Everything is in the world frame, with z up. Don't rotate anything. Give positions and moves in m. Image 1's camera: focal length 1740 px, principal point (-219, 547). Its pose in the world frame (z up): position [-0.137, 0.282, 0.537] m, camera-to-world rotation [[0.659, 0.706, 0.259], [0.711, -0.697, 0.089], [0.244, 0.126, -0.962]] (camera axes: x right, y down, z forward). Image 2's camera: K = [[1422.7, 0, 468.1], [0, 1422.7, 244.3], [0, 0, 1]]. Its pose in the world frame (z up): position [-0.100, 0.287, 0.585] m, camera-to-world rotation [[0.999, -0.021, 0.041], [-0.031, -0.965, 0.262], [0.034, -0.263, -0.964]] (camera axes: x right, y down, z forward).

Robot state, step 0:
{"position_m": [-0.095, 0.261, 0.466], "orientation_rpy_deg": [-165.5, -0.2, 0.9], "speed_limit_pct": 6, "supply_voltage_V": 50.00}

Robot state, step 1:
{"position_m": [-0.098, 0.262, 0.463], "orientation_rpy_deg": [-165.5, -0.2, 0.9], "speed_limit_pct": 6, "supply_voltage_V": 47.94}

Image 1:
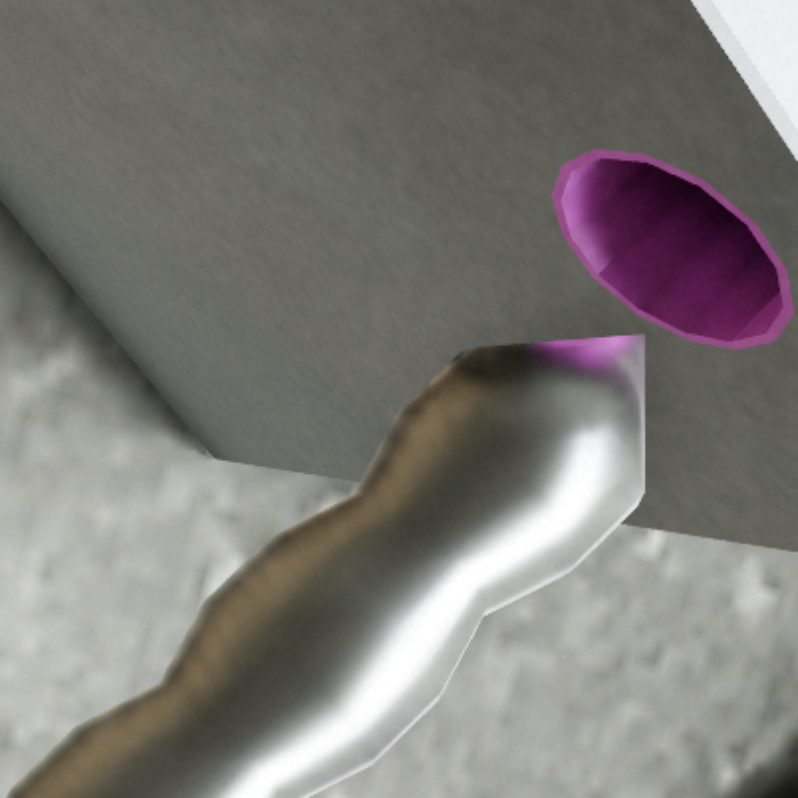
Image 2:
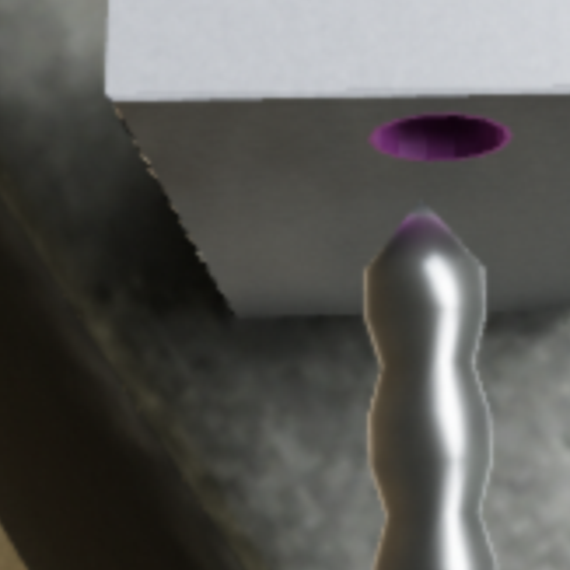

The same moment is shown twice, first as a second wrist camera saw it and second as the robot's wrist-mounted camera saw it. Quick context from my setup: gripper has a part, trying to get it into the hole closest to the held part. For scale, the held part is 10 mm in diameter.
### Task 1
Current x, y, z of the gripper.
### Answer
[-0.098, 0.262, 0.463]
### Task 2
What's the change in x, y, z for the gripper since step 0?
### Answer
[-0.003, 0.001, -0.003]
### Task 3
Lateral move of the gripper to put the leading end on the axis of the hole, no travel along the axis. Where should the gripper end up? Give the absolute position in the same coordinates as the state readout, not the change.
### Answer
[-0.096, 0.262, 0.456]
